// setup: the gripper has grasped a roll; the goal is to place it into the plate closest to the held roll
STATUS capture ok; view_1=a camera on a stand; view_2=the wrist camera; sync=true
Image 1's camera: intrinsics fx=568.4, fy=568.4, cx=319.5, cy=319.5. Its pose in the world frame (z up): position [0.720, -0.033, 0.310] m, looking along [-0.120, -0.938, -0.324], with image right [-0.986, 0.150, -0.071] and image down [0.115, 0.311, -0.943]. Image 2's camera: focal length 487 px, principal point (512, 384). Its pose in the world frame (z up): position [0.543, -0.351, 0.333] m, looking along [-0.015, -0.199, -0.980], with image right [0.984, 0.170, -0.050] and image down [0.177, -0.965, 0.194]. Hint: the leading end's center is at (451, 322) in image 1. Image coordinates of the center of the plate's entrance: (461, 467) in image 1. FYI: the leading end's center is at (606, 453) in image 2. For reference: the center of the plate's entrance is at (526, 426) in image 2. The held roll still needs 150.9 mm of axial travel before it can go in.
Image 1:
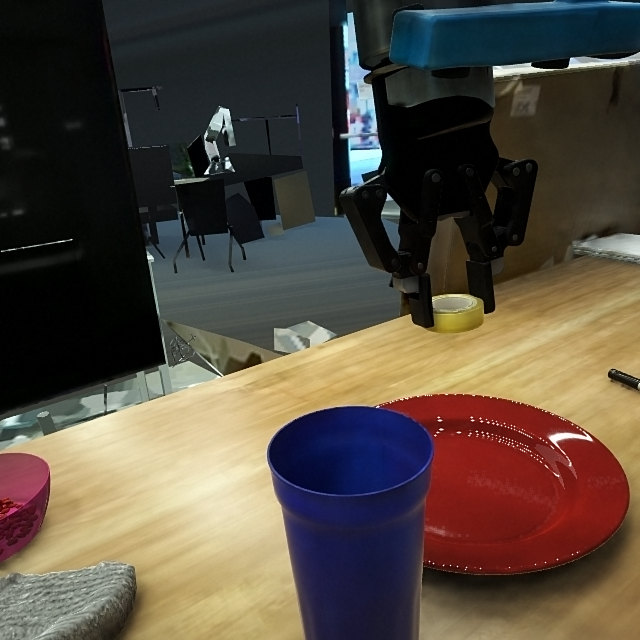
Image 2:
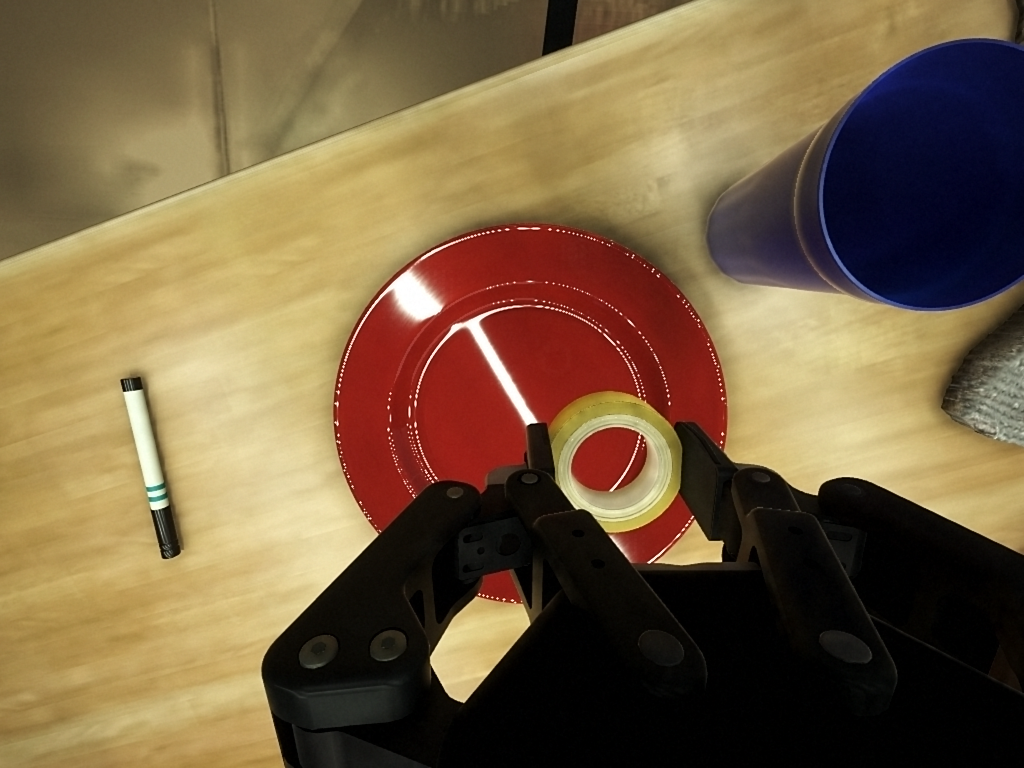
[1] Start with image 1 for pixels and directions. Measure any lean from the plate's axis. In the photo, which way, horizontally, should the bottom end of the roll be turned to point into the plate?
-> Left
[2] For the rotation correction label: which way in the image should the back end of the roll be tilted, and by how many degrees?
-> Right, 3°
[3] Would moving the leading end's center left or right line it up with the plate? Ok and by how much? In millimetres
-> Right, 8.4 mm
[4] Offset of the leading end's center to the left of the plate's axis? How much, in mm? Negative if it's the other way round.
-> 8.4
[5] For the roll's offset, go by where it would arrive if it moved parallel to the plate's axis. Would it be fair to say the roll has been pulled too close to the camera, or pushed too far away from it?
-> pulled
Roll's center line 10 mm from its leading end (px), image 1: (451, 309)
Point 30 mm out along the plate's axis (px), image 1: (462, 437)
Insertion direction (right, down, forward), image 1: [0.07, 0.94, 0.32]
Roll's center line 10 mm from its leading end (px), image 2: (612, 464)
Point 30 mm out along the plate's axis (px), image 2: (525, 439)
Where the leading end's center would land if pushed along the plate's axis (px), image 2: (573, 376)
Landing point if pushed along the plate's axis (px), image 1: (451, 498)
